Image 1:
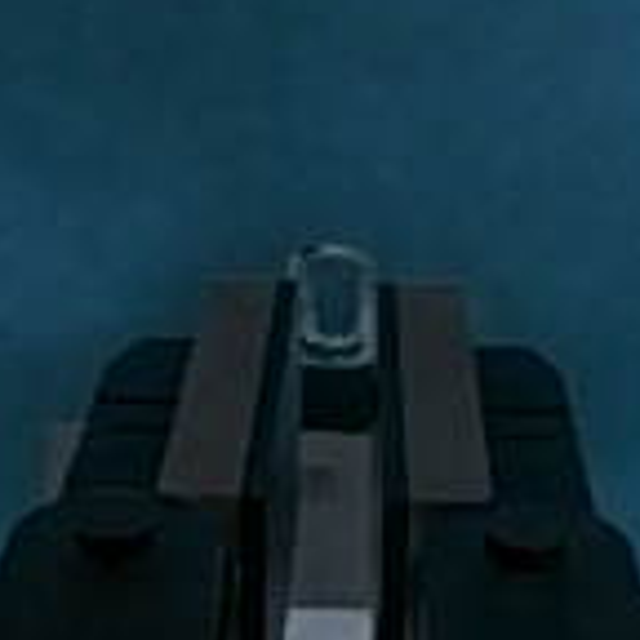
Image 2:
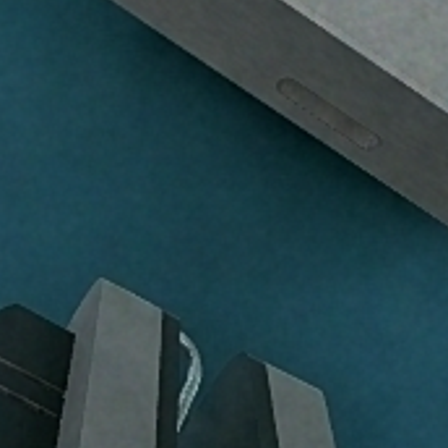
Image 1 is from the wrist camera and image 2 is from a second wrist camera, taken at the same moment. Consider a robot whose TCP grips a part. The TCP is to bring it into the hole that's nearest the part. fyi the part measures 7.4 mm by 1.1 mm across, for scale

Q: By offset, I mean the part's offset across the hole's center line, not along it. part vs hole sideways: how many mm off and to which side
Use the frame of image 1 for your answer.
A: 2.0 mm, right
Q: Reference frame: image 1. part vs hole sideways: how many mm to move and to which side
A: 2.0 mm, left
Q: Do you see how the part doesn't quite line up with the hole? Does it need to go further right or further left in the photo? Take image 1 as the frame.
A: It needs to go further left.
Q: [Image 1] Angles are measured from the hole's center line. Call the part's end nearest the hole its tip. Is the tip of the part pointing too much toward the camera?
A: No
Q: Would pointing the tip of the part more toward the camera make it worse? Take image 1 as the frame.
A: No
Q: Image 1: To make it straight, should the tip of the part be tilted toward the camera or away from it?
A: The tip should be tilted 11.8° toward the camera.
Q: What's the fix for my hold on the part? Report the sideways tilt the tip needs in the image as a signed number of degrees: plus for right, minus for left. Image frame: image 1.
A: -2.2°
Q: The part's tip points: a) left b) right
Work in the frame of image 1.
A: b
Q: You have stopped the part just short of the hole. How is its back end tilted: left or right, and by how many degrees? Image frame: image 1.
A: Left, 2.2°
